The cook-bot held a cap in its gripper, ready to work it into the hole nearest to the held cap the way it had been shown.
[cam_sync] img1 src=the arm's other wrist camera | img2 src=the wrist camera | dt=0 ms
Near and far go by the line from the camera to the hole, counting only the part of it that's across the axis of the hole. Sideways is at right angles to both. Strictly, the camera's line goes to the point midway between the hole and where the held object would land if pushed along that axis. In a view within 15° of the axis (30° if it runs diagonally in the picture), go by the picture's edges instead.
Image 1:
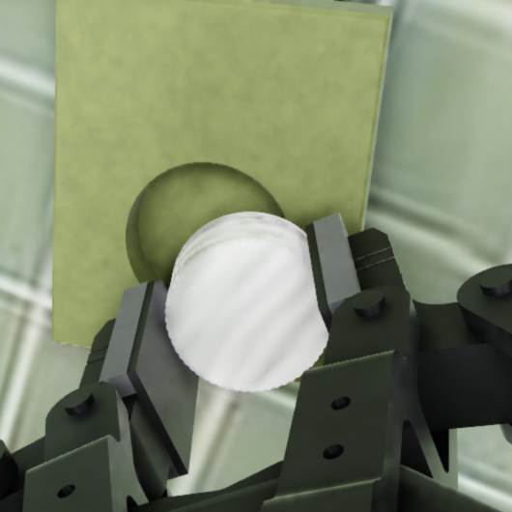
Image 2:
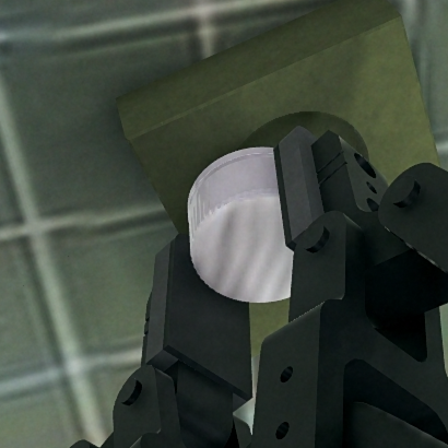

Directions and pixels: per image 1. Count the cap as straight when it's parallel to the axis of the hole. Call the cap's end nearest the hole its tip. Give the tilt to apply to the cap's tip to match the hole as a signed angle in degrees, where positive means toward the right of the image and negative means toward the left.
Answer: +8°
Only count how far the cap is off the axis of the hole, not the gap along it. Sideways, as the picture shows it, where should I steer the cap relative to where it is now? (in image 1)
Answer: Further left
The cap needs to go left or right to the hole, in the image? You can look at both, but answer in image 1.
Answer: Left
